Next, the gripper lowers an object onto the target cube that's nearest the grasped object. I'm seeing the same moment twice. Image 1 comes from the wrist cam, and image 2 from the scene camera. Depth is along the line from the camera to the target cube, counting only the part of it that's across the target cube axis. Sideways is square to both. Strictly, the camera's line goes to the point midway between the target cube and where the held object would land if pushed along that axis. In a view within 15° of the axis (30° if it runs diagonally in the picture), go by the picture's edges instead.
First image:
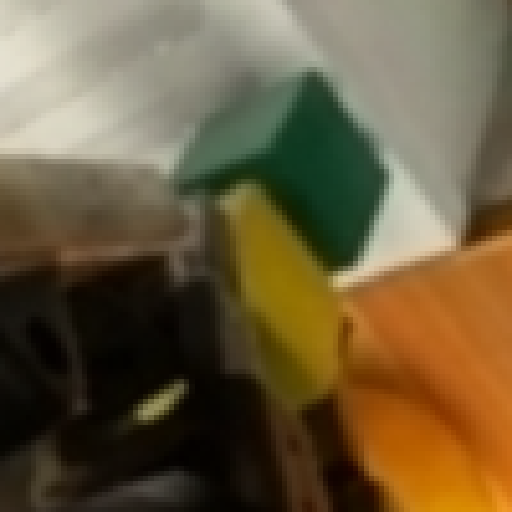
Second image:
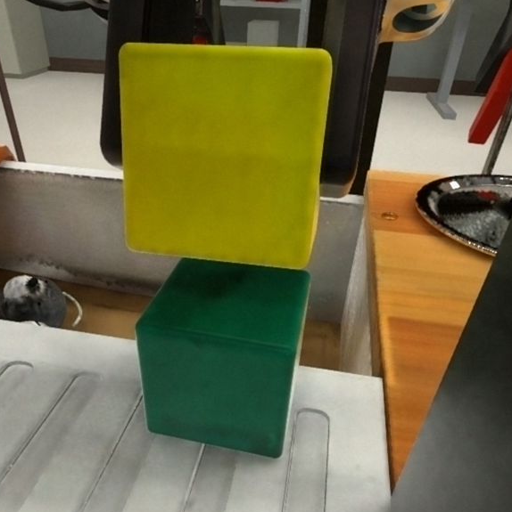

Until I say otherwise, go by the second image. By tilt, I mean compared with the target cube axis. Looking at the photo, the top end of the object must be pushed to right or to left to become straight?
left

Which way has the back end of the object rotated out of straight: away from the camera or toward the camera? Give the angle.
Away from the camera, 15°

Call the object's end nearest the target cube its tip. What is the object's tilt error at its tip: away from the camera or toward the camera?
The tip is off by 15° toward the camera.

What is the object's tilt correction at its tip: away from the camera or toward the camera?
The tip needs 15° away from the camera.
